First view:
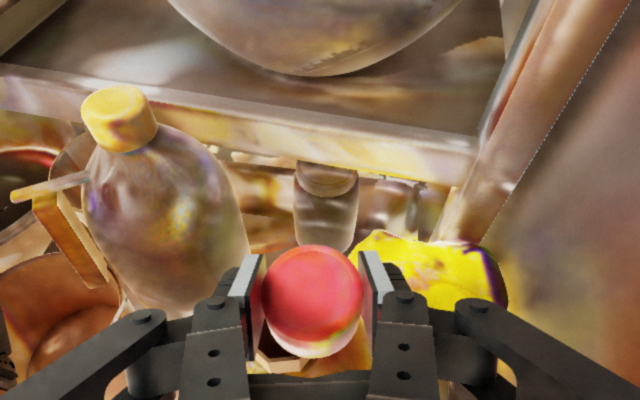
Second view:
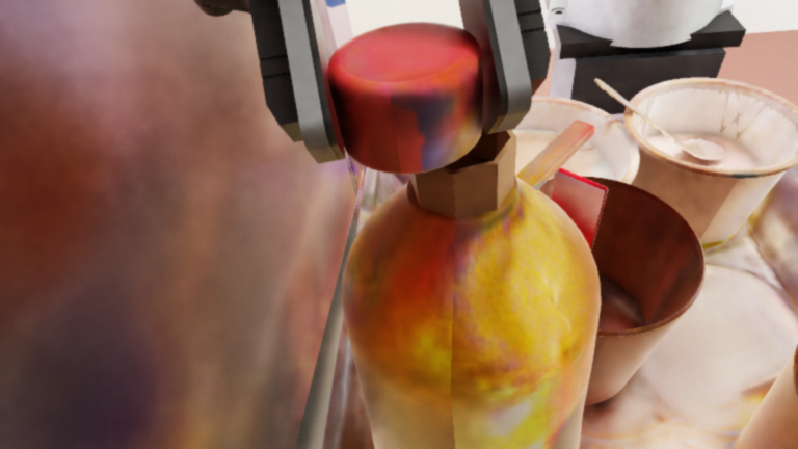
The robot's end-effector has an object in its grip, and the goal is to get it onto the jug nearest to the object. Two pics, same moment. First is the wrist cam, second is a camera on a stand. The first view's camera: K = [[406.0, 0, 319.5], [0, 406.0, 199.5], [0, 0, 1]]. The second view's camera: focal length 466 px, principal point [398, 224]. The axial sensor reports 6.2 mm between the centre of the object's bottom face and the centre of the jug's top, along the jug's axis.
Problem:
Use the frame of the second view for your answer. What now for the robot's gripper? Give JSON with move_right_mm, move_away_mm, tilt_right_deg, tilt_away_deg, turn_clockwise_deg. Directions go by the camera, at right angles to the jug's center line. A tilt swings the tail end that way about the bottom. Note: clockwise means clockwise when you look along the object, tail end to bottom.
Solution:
{"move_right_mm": 12.0, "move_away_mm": 4.1, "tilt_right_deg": 0, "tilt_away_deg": -1, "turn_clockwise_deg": 0}
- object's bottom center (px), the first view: [313, 311]
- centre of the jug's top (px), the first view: [281, 324]
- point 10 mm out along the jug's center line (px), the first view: [280, 314]
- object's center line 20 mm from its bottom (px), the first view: [312, 289]
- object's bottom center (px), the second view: [412, 132]
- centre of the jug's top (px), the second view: [458, 137]
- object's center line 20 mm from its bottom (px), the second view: [402, 59]
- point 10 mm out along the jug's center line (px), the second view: [456, 105]
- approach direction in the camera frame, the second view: [0.14, 0.68, 0.72]
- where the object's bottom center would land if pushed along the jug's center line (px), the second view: [415, 151]
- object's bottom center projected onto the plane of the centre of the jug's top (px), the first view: [313, 317]
